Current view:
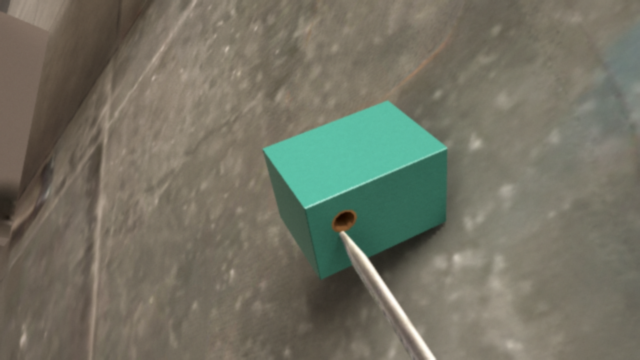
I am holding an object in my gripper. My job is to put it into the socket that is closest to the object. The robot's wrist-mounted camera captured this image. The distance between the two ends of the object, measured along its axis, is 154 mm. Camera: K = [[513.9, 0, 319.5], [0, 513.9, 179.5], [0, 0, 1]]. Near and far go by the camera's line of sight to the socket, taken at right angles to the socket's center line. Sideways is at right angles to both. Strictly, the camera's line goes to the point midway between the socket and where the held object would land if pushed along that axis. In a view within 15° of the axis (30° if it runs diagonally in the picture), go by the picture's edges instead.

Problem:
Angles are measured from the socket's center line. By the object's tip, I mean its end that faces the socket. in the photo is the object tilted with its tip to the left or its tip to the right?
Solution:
right
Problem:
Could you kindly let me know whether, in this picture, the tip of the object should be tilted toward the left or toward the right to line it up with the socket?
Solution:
The tip should be tilted toward the left.
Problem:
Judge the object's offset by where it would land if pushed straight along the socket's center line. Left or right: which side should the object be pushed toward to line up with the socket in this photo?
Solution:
right
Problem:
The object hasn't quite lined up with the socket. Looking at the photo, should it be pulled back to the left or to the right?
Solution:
It should be pulled back to the right.
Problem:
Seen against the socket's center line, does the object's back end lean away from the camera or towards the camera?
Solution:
towards
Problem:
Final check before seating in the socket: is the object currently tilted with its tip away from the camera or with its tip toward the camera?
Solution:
It is tilted with its tip 3° away from the camera.
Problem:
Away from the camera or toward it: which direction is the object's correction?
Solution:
Toward the camera.
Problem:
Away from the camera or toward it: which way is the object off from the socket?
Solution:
away
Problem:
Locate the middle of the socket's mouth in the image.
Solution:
[344, 221]
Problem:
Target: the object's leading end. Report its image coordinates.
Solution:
[341, 233]
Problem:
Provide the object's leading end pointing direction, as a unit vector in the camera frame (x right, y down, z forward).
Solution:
[-0.36, -0.52, 0.78]
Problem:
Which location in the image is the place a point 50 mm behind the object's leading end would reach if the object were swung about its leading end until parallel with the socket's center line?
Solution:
[429, 349]
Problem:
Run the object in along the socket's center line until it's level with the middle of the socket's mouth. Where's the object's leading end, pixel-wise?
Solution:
[341, 232]
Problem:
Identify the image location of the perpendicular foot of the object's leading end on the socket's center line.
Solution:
[345, 222]
